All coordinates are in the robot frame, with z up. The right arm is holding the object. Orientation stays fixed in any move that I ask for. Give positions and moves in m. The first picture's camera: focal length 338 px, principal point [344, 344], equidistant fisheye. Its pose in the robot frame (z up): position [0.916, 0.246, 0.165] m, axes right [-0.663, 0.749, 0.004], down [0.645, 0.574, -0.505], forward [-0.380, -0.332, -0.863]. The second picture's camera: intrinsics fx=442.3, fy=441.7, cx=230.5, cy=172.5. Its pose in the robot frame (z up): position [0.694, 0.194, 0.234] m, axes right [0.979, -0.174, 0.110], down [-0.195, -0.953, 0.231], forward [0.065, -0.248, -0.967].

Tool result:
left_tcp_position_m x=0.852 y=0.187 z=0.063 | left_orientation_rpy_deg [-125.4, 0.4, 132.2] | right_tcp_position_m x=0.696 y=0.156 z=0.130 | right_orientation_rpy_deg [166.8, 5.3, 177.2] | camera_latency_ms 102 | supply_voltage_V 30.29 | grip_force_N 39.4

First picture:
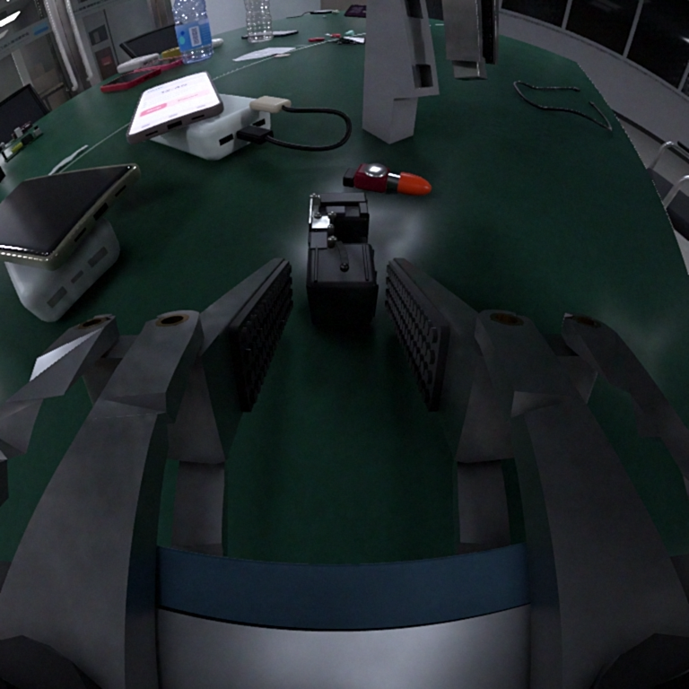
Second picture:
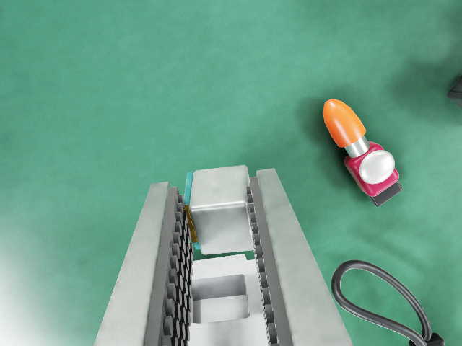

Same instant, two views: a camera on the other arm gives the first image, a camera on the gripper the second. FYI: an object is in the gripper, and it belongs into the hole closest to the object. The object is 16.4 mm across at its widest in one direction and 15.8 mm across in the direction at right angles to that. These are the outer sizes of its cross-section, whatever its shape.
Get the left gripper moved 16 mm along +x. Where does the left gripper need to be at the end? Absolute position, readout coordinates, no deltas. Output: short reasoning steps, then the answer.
Now at x=0.852 y=0.187 z=0.063
Move by x=0.016 y=0.000 z=0.000
x: 0.852 + 0.016 = 0.868
y: 0.187 + 0.000 = 0.187
z: 0.063 + 0.000 = 0.063
=> x=0.868 y=0.187 z=0.063
